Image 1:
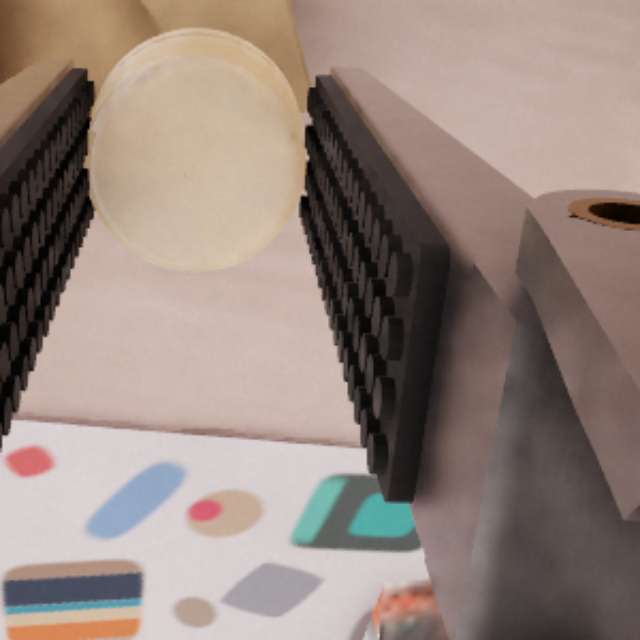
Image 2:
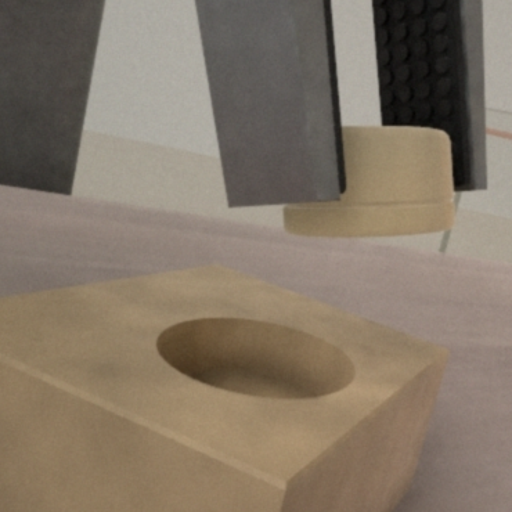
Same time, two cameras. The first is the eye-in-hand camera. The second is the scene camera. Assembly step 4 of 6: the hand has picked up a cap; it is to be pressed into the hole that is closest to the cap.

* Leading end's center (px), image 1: [196, 136]
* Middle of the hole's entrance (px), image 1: [69, 66]
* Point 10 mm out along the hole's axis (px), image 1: [71, 97]
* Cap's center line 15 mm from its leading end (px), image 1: [194, 167]
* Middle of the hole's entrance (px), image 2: [261, 353]
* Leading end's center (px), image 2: [371, 229]
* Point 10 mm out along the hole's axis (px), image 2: [275, 295]
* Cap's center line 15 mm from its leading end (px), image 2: [368, 144]
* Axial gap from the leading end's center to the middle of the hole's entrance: 0.0223 m
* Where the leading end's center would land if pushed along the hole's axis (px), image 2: [341, 343]
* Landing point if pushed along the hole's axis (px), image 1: [178, 65]

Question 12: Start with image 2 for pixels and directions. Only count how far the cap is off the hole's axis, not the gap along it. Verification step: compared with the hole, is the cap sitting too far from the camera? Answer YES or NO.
YES

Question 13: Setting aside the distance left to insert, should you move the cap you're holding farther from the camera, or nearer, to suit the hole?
Nearer

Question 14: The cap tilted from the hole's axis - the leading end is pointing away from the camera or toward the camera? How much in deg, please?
Toward, 5°

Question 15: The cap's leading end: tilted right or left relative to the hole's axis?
Right

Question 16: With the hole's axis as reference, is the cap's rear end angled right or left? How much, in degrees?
Left, 16°

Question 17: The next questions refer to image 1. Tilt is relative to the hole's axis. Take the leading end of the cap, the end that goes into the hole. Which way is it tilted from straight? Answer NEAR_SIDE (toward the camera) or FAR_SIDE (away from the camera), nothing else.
FAR_SIDE

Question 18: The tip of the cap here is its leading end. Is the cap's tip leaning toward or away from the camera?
It's leaning away from the camera.

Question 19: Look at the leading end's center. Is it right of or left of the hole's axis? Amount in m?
Right, 0.0174 m
